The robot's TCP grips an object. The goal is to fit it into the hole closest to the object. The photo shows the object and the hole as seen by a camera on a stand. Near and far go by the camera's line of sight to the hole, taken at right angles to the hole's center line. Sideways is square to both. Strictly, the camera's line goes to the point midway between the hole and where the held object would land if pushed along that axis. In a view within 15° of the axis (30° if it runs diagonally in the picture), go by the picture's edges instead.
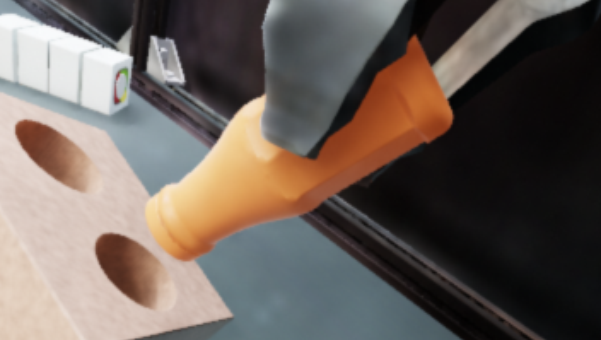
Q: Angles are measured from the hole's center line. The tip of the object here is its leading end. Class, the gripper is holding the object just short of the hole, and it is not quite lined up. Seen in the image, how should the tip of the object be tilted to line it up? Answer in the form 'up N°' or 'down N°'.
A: down 9°
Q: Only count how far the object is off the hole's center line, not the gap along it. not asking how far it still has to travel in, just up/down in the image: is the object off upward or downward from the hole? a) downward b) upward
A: b
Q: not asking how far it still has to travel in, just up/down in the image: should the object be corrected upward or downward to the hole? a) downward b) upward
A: a
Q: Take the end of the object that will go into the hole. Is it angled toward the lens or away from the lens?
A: Away from the lens
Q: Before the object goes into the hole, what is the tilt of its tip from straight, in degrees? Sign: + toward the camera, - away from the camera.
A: -10°
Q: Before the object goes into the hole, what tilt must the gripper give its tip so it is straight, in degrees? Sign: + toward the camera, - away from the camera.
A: +10°
